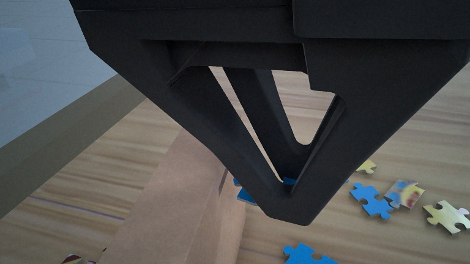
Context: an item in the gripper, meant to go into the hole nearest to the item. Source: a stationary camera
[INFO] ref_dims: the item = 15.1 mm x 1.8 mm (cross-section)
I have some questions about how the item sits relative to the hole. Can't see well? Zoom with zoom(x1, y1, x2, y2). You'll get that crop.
zoom(180, 110, 280, 210)
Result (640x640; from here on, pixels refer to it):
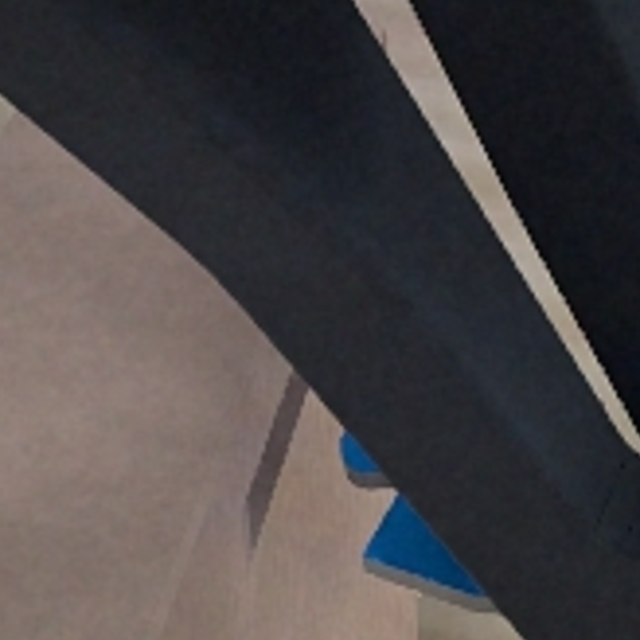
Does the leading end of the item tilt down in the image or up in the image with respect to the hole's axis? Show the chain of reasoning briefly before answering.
Leading end at (348, 435)
10 mm back along its center line: (503, 487)
If it were straight, that would be at (518, 451)
The difference has a component of 37.1 px down in the image
At about 17.72 px/mm, that's 37.1 / 17.72 = 2.1 mm
Its tail end leans asin(2.1 / 10) = 12° that way, so its leading end points up in the image
Final answer: Up
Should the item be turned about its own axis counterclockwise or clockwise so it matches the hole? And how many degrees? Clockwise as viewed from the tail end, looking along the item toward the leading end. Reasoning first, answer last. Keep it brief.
Across its leading end, its midline runs from (328, 467) to (367, 404)
Matched to the hole, that would run from (327, 461) to (368, 411)
So it's rolled about 13° counterclockwise
Final answer: Clockwise, 13°
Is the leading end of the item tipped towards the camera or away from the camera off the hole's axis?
Away
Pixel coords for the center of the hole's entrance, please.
(284, 425)
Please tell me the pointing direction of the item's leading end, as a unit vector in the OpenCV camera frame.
[-0.88, -0.23, 0.42]
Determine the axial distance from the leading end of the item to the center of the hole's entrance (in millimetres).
3.9 mm
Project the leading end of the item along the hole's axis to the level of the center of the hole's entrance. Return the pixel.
(283, 429)
